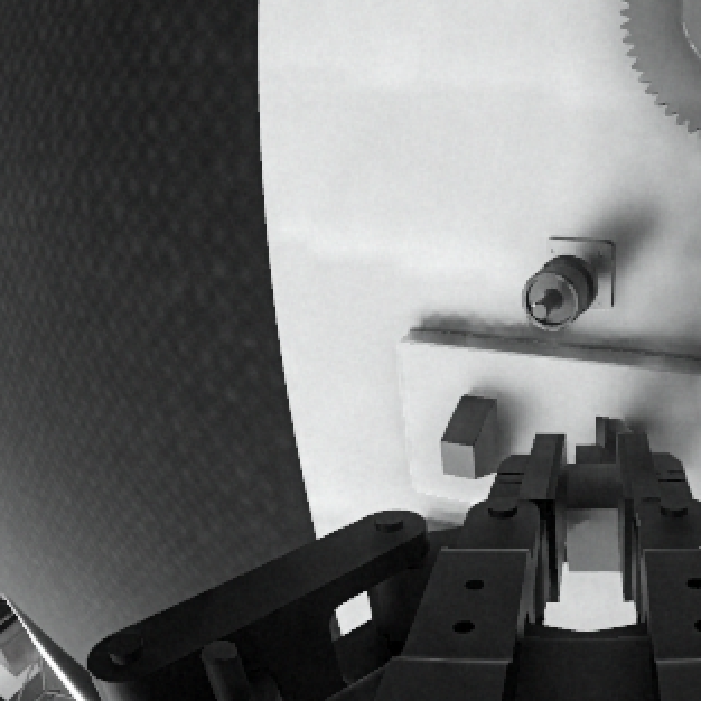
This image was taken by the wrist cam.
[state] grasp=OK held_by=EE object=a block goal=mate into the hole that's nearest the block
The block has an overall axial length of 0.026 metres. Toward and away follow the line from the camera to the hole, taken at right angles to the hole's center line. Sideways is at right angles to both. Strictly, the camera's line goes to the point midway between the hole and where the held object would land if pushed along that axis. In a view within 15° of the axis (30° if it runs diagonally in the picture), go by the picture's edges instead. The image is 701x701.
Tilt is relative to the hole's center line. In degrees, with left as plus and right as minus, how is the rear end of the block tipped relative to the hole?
-16°
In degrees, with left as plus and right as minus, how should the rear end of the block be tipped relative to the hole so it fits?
+16°
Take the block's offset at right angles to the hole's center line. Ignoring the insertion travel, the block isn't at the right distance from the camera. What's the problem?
It's too far from the camera.
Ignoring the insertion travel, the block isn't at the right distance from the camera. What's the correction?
Bring it closer to the camera.
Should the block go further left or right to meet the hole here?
right
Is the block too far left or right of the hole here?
left
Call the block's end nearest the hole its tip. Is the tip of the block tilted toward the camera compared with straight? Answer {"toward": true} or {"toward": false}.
{"toward": true}
